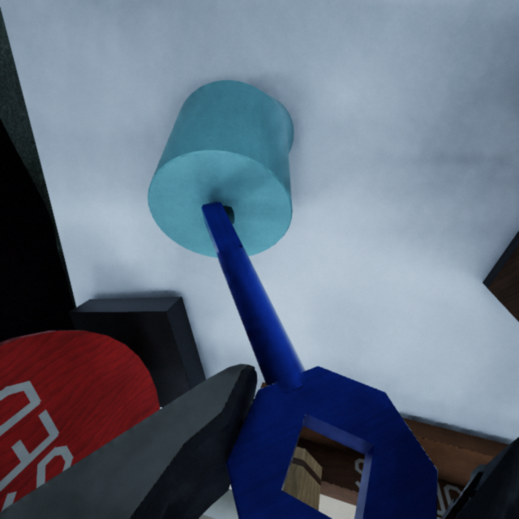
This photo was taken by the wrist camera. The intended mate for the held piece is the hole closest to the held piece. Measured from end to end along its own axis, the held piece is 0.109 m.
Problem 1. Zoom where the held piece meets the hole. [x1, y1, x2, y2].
[140, 140, 260, 260]
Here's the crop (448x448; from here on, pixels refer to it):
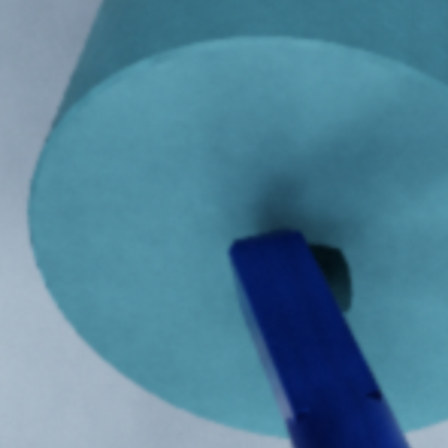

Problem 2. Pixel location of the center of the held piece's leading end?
(264, 257)

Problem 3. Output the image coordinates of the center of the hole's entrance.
(301, 281)

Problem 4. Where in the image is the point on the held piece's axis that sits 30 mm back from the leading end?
(342, 434)

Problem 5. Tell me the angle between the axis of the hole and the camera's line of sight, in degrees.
44°

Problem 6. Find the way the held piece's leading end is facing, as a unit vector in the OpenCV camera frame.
[-0.35, -0.64, 0.68]

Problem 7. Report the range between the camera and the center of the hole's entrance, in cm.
12.4 cm

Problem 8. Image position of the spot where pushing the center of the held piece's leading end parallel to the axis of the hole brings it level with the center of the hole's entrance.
(267, 242)

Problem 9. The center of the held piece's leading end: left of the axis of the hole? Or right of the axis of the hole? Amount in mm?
left, 4 mm

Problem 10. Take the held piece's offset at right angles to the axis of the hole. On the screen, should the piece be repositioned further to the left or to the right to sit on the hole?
It should be repositioned further to the right.

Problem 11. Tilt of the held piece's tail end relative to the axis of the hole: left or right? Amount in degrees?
right, 19°

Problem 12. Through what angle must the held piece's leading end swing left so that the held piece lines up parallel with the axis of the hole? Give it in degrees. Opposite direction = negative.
-19

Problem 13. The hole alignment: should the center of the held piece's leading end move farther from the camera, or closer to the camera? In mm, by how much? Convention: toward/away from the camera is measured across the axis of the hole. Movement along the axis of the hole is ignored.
farther, 5 mm

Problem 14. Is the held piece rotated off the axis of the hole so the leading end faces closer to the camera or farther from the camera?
farther

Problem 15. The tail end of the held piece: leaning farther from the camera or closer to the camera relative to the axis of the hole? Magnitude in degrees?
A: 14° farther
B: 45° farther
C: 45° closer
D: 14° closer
D

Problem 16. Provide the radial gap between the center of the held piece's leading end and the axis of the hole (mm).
7 mm
